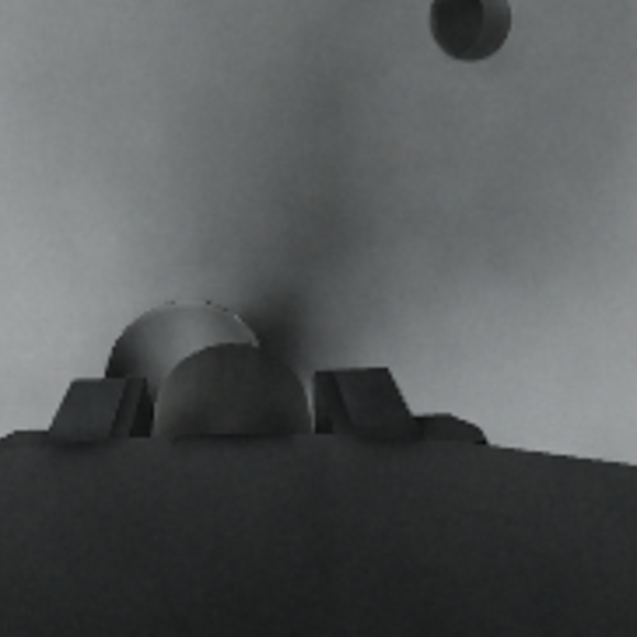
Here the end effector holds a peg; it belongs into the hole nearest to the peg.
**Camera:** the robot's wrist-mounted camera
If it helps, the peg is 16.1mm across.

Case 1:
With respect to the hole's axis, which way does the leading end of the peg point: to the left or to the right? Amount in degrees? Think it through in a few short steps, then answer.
Leading end at (232, 417)
10 mm back along its center line: (232, 449)
If it were straight, that would be at (249, 440)
The difference has a component of 16.2 px to the left
At about 10.09 px/mm, that's 16.2 / 10.09 = 1.6 mm
Its back end leans asin(1.6 / 10) = 9° that way, so its leading end points to the right
Answer: 9° right

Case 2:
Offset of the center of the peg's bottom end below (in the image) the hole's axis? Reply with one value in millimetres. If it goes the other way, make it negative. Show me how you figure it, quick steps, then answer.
Leading end at (232, 417), hole at (186, 381)
Gap along the axis ≈ 6.0 mm
Pushed straight in, it lands at (222, 404)
Its miss has a component of 24.1 px toward the bottom of the picture
Scale that way ≈ 9.26 px/mm
Offset = 24.1 / 9.26 = 2.6 mm
Answer: 2.6

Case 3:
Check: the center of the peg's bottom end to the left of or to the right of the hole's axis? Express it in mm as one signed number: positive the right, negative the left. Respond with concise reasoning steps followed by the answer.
Leading end at (232, 417), hole at (186, 381)
Gap along the axis ≈ 6.0 mm
Pushed straight in, it lands at (222, 404)
Its miss has a component of 36.0 px to the right
Scale that way ≈ 9.3 px/mm
Offset = 36.0 / 9.3 = 3.9 mm
Answer: 3.9

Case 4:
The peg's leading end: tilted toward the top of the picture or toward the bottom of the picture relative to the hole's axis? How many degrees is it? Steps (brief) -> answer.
Leading end at (232, 417)
10 mm back along its center line: (232, 449)
If it were straight, that would be at (249, 440)
The difference has a component of 7.9 px toward the bottom of the picture
At about 10.06 px/mm, that's 7.9 / 10.06 = 0.8 mm
Its back end leans asin(0.8 / 10) = 5° that way, so its leading end points toward the top of the picture
Answer: 5° up

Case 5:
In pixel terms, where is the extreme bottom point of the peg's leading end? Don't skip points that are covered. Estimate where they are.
(232, 491)

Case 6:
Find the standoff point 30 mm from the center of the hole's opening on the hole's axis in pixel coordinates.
(234, 452)

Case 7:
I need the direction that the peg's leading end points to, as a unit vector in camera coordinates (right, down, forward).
[0.00, -0.16, 0.99]
